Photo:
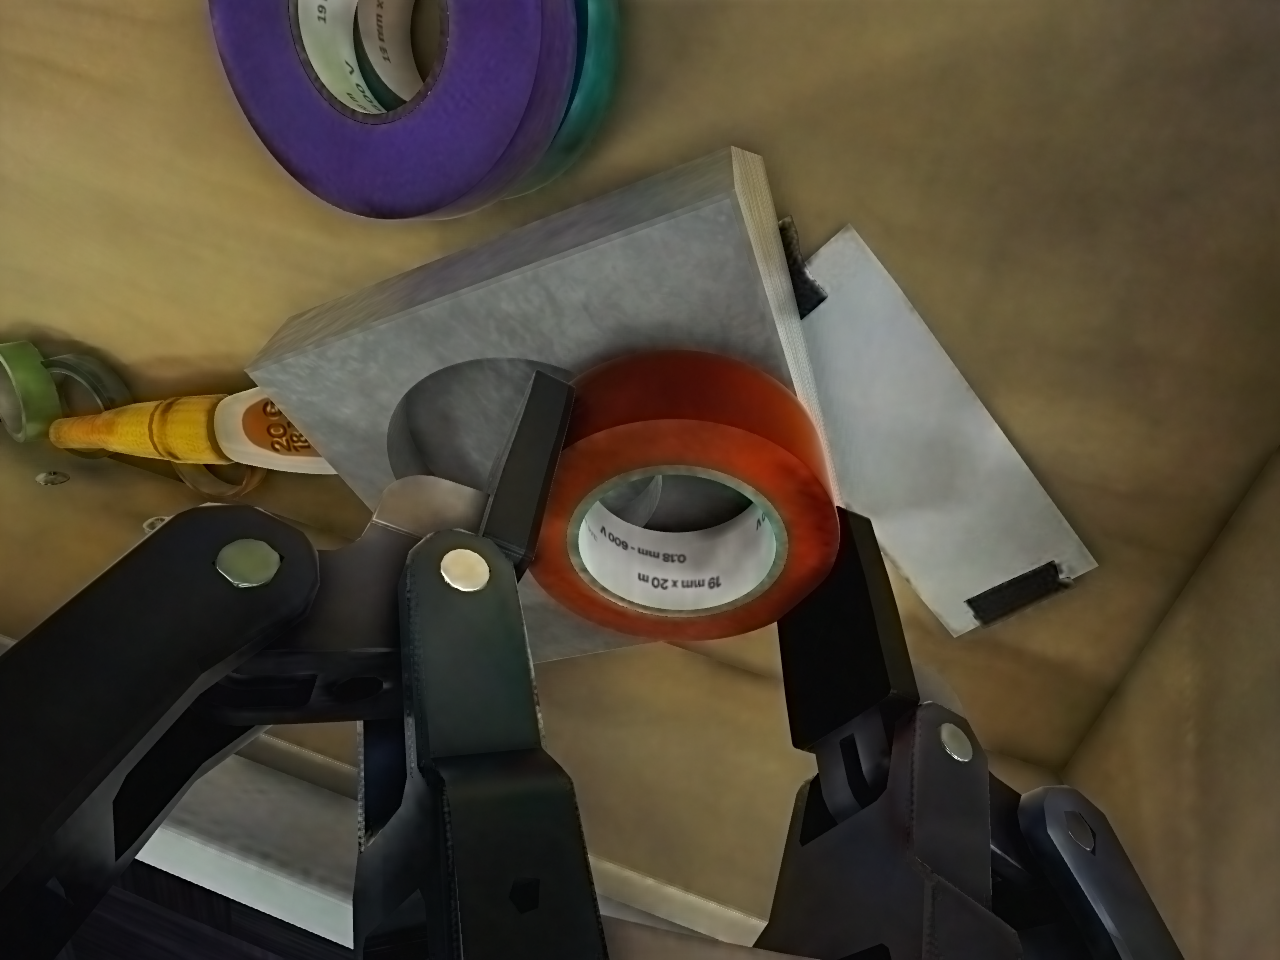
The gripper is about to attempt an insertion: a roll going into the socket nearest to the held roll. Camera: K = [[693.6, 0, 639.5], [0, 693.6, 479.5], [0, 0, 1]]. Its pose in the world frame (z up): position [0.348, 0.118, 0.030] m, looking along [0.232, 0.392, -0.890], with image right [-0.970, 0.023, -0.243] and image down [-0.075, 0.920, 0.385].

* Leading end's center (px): [675, 472]
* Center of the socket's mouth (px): [525, 473]
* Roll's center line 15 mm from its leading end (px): [674, 532]
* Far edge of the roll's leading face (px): [650, 565]
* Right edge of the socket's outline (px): [660, 495]
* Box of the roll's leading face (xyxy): [531, 347, 822, 565]
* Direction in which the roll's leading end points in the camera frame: [0.05, -0.67, 0.74]
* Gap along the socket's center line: 5.1 mm
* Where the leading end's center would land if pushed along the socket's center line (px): [676, 453]
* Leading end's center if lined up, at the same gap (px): [520, 491]
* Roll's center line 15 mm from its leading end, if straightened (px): [672, 532]
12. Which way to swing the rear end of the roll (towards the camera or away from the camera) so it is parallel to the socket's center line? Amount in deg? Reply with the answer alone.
0°
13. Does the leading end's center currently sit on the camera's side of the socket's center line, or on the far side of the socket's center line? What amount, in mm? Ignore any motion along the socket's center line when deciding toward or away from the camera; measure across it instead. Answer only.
Camera's side, 11.4 mm
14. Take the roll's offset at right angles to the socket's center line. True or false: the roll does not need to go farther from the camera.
False
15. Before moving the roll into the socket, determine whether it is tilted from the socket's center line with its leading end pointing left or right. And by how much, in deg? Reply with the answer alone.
Left, 1°
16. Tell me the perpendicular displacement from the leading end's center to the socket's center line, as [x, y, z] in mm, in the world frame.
[29.5, 5.0, 3.2]
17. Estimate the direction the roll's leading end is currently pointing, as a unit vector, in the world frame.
[0.17, -0.33, -0.93]
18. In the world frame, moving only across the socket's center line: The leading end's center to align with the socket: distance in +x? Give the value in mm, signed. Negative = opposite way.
29.5
